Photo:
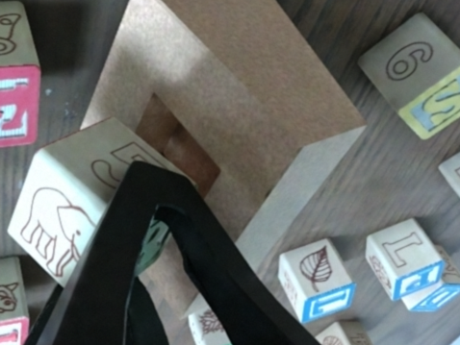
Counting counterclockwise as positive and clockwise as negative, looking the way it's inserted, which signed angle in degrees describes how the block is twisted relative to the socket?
3°

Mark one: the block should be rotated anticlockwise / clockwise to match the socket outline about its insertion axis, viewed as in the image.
clockwise

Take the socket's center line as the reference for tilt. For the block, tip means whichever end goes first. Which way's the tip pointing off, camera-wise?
Away from the camera.

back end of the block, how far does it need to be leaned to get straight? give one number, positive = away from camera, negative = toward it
+12°

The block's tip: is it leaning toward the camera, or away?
away

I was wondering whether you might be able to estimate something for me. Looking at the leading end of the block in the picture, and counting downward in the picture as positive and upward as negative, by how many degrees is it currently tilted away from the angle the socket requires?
-9°

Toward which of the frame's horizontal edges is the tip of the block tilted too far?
Toward the top edge

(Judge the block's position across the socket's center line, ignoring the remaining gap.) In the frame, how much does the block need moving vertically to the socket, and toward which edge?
3.0 mm, toward the top edge

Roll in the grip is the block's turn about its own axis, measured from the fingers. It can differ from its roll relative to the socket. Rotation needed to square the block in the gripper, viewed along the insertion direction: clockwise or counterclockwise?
Clockwise

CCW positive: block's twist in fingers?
+8°
